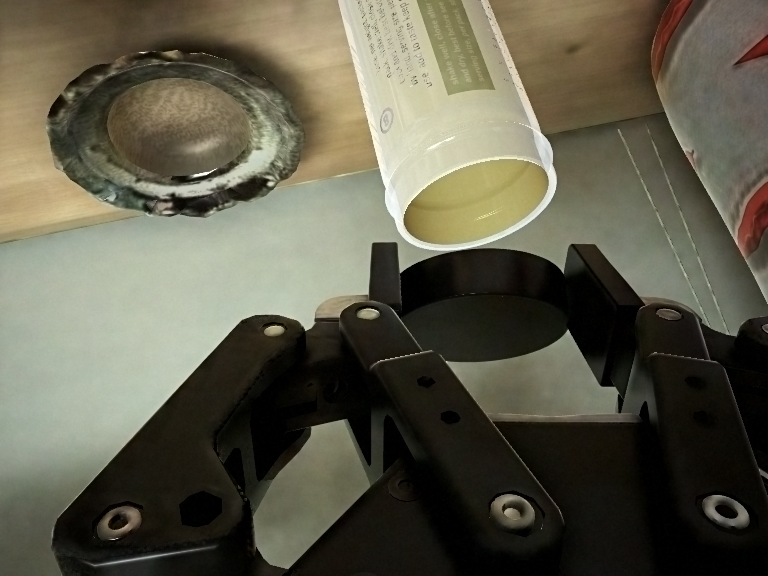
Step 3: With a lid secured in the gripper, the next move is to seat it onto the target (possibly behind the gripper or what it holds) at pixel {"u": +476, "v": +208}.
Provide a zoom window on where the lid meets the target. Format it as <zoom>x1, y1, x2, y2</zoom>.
<zoom>330, 80, 680, 430</zoom>
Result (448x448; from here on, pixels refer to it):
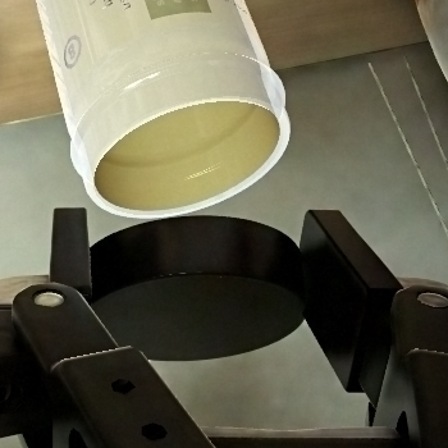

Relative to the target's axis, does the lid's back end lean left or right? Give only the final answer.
left

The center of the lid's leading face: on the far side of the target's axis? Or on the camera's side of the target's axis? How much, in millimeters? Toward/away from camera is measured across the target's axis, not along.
far side, 17 mm

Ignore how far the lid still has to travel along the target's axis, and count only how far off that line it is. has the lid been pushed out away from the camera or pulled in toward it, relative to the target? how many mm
pushed out away from the camera, 17 mm

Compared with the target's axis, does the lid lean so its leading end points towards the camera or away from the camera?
away

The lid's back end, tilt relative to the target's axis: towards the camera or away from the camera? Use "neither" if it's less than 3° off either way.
towards
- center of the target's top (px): (187, 164)
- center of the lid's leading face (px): (186, 271)
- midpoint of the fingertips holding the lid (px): (189, 244)
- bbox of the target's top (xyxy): [84, 95, 291, 219]
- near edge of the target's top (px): (171, 105)
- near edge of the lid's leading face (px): (168, 216)
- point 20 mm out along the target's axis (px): (214, 244)
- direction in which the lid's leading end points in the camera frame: [0.00, -0.89, 0.45]
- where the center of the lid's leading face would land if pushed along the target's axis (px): (167, 208)
